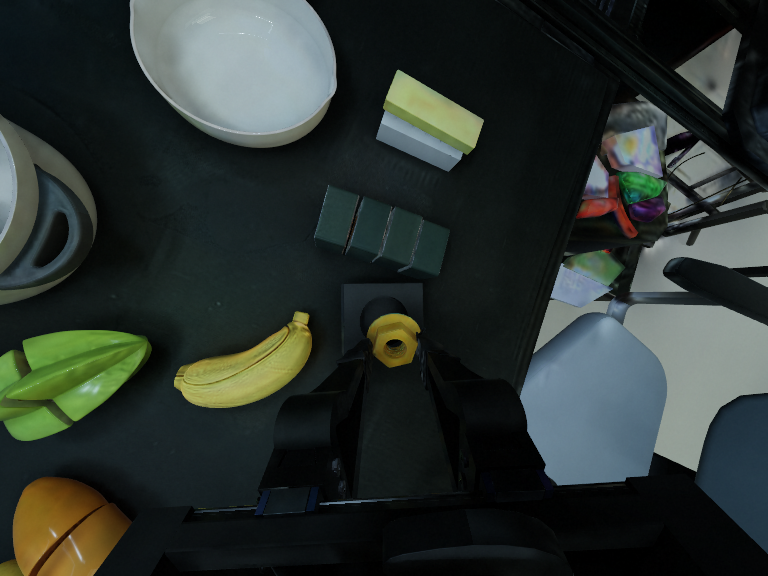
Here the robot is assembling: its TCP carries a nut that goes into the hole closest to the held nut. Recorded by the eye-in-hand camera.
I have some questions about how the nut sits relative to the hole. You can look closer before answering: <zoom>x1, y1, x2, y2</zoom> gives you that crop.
<zoom>330, 280, 480, 430</zoom>
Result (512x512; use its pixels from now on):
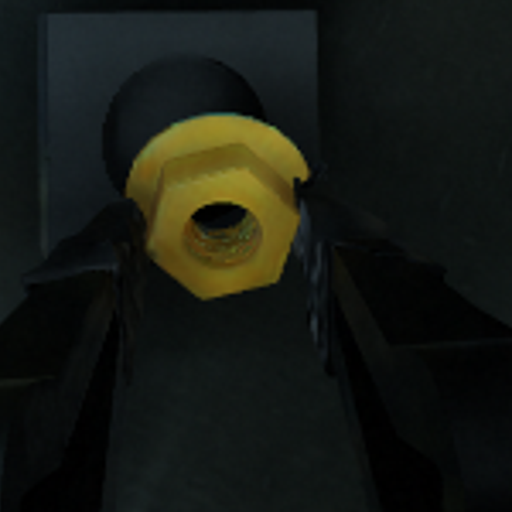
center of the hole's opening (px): (187, 139)
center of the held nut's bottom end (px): (219, 197)
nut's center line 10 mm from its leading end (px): (221, 228)
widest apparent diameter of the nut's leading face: 187 px
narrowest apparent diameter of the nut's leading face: 161 px
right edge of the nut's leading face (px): (311, 204)
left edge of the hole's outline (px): (101, 141)
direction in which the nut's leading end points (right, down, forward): [-0.01, -0.35, 0.94]
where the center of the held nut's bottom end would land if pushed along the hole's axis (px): (189, 179)
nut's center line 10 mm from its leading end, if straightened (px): (234, 206)
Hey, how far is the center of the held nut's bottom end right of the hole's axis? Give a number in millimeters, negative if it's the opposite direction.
+0.5
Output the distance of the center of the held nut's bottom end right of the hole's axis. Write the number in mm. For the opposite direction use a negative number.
+0.5
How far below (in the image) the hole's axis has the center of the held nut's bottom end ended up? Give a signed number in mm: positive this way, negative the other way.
+8.2
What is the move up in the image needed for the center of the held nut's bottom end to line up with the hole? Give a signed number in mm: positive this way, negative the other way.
+8.2
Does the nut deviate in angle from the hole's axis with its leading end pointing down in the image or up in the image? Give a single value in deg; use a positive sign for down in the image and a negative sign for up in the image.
-22.2
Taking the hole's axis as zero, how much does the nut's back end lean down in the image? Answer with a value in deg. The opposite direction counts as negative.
+22.2
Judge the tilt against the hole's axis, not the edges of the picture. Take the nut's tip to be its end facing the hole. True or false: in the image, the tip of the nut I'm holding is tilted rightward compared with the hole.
True
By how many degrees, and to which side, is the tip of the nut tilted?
11.5° to the right
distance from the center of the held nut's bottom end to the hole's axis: 8.2 mm
